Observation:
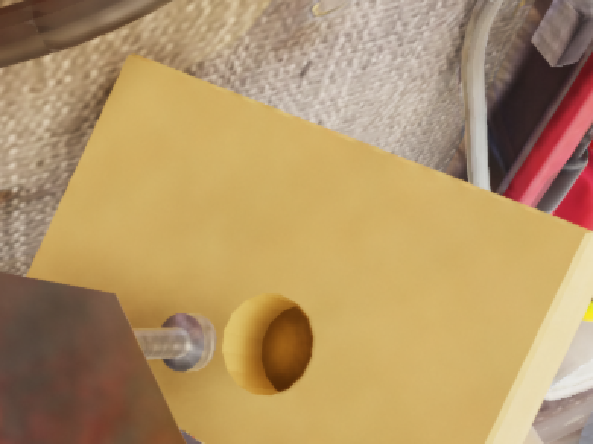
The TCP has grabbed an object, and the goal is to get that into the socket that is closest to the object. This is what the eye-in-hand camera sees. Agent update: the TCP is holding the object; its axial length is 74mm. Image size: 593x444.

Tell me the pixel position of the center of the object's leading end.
(197, 341)
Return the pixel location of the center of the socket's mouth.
(267, 344)
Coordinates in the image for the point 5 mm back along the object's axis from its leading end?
(174, 342)
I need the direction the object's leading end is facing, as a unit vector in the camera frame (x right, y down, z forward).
[0.62, 0.10, 0.78]
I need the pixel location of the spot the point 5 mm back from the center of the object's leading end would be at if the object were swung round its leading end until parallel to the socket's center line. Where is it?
(177, 337)
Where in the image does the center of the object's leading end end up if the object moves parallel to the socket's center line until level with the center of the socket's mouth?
(220, 346)
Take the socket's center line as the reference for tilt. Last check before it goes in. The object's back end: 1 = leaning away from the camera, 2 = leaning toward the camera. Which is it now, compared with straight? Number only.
1
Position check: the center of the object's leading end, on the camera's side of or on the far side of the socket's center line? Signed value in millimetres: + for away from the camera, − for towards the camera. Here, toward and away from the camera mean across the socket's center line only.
6
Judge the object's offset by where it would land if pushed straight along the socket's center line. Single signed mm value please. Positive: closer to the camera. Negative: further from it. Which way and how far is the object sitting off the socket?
-6
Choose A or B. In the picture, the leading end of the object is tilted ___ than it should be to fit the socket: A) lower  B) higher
B
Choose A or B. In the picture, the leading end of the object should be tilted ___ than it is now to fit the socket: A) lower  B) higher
A
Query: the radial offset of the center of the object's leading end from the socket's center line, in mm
7
